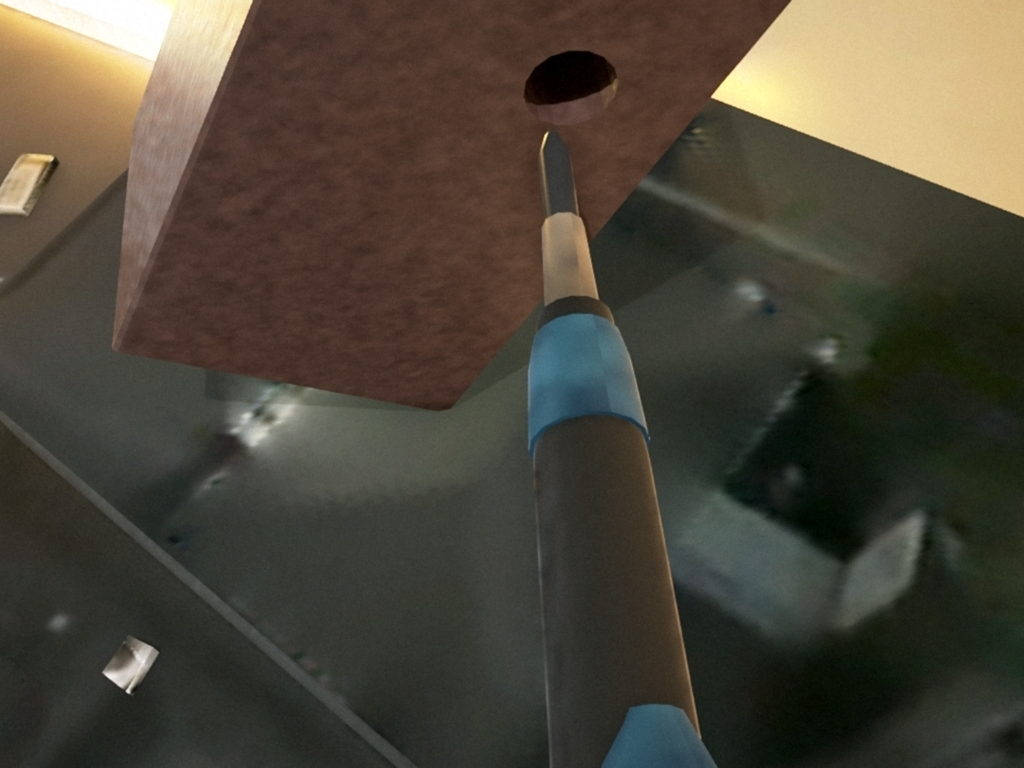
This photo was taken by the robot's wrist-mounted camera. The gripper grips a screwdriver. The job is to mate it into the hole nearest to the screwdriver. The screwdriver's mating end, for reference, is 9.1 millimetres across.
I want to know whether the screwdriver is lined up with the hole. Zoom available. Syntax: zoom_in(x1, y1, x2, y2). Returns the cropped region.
zoom_in(390, 0, 820, 430)
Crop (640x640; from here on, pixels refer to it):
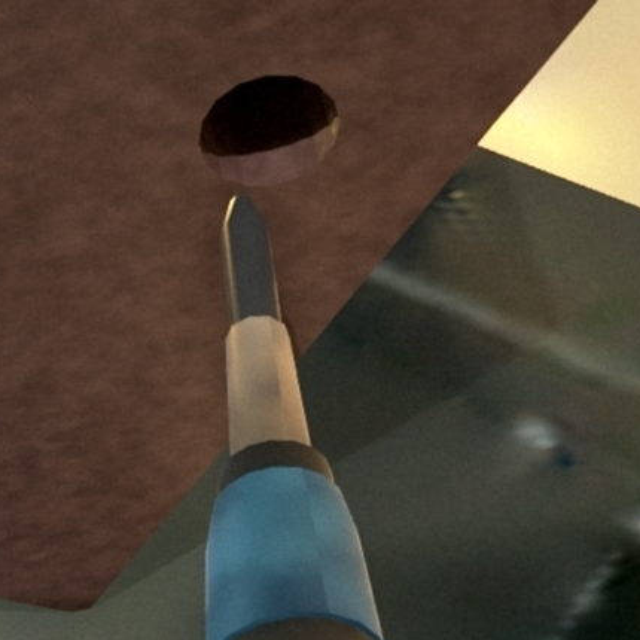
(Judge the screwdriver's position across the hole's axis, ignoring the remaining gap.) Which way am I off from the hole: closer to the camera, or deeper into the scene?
Deeper into the scene.
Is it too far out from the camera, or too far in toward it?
Too far out from the camera, 1.2 mm.
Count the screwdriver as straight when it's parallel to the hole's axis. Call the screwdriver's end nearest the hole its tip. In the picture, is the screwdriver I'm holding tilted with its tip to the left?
No
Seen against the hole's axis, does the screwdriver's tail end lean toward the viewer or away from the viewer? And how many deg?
toward, 5 degrees
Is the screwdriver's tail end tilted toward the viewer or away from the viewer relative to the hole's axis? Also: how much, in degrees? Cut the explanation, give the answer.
toward, 5 degrees
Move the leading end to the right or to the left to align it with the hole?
right
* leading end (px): (241, 201)
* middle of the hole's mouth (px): (269, 132)
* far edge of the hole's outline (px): (279, 184)
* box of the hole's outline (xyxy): [199, 75, 338, 185]
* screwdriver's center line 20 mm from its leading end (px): (261, 376)
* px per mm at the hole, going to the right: 12.2
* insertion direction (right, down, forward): [-0.13, -0.82, 0.56]
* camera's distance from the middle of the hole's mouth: 14.0 cm
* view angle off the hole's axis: 42 degrees
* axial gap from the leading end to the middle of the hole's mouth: 5.8 mm
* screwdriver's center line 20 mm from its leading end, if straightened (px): (280, 388)
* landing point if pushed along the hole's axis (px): (230, 153)
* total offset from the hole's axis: 3.7 mm
